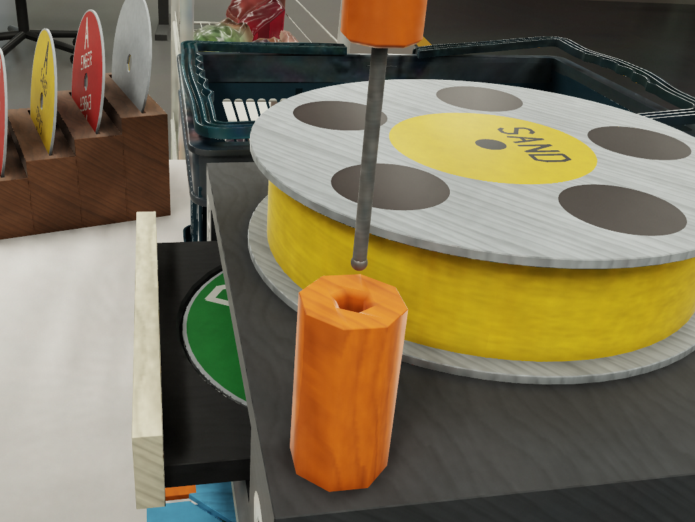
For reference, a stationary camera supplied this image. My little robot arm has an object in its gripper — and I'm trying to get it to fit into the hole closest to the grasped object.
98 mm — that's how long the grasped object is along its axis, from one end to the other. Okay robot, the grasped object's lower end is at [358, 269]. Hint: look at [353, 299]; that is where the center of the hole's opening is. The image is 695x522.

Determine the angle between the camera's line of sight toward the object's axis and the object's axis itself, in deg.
61

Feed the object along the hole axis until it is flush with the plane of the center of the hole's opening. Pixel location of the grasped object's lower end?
[355, 296]

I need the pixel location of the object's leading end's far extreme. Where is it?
[358, 265]

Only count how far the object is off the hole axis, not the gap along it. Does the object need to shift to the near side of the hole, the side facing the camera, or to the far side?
near

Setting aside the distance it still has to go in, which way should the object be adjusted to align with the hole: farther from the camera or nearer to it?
Nearer

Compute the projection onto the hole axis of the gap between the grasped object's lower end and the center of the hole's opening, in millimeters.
7

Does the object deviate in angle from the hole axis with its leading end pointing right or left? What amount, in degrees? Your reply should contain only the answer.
0°

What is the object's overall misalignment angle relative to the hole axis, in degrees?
0
